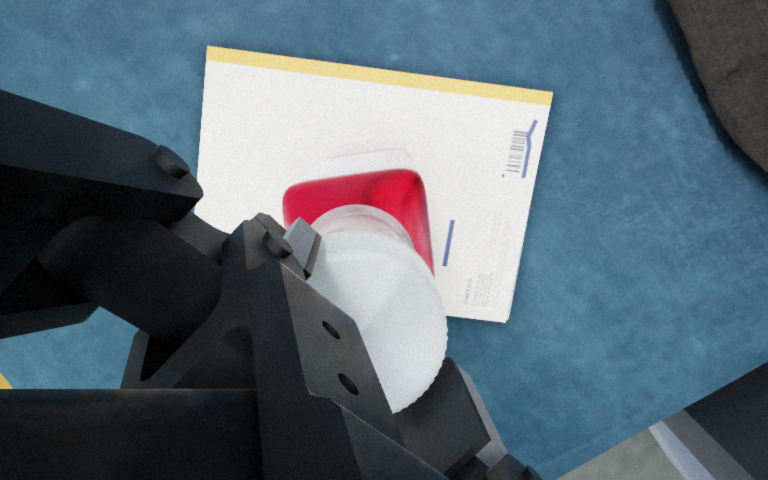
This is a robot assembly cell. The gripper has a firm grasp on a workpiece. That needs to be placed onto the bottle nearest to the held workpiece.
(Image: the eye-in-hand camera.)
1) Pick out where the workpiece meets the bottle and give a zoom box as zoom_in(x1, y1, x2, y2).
zoom_in(160, 160, 470, 470)
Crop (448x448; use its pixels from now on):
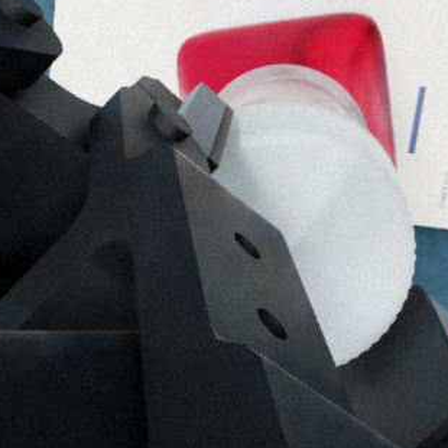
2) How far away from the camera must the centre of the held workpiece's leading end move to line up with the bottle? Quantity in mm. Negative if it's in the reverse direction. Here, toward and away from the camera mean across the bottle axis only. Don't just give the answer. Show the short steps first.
Leading end at (287,216), bottle at (280,176)
Gap along the axis ≈ 30.6 mm
Pushed straight on, it lands at (292,166)
Its miss has a component of 12.1 px closer to the camera
Scale that way ≈ 4.6 px/mm
Offset = 12.1 / 4.6 = 2.6 mm
Answer: 2.6
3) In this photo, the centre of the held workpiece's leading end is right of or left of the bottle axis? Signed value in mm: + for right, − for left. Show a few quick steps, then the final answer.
Leading end at (287,216), bottle at (280,176)
Gap along the axis ≈ 30.6 mm
Pushed straight on, it lands at (292,166)
Its miss has a component of 11.2 px right
Scale that way ≈ 4.8 px/mm
Offset = 11.2 / 4.8 = 2.3 mm
Answer: 2.3
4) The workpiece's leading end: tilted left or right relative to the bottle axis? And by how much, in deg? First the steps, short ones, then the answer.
Leading end at (287,216)
10 mm back along its center line: (284,239)
If it were straight, that would be at (284,238)
The difference has a component of 0.5 px right
At about 6.27 px/mm, that's 0.5 / 6.27 = 0.1 mm
Its tail end leans asin(0.1 / 10) = 1° that way, so its leading end points left
Answer: 1° left
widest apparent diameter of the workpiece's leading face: 236 px
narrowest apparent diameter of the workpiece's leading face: 224 px
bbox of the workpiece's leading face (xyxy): [169, 99, 404, 325]
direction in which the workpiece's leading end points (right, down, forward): [-0.01, -0.24, 0.97]
